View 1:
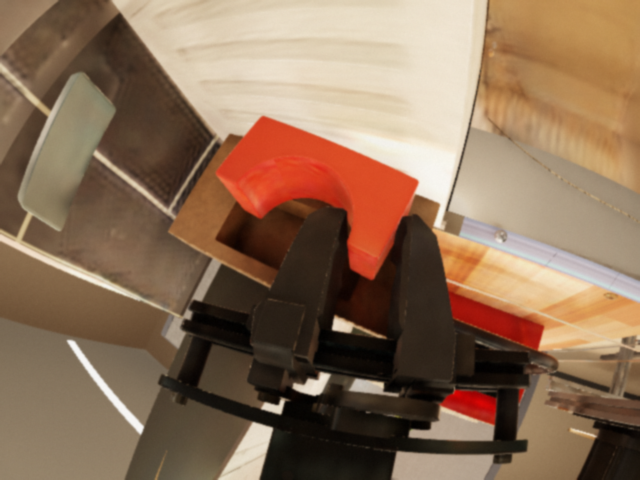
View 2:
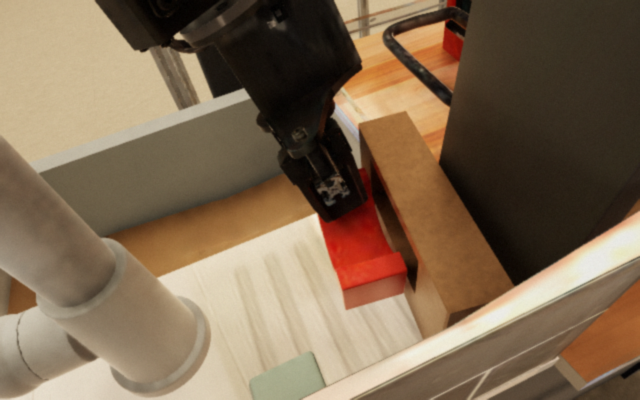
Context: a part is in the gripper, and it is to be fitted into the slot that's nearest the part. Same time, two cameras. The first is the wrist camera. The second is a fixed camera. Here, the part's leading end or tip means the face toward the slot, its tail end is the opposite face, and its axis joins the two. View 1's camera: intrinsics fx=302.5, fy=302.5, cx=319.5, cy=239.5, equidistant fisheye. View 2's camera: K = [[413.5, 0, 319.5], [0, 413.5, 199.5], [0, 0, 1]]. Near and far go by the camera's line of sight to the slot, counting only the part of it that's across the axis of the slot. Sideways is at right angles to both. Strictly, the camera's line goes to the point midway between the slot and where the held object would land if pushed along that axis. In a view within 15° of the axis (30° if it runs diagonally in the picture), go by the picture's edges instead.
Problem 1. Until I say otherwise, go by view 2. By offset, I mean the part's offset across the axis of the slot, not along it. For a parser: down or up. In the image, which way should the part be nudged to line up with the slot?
up

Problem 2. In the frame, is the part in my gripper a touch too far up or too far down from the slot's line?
down

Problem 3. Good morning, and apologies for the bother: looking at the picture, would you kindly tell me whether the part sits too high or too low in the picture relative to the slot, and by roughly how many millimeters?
Too low, by 1 mm

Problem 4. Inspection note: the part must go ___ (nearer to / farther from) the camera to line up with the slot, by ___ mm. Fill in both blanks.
Nearer to, 15 mm

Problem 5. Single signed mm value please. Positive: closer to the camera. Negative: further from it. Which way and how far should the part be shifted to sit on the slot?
15

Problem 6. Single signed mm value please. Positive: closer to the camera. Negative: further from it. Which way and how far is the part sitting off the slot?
-15
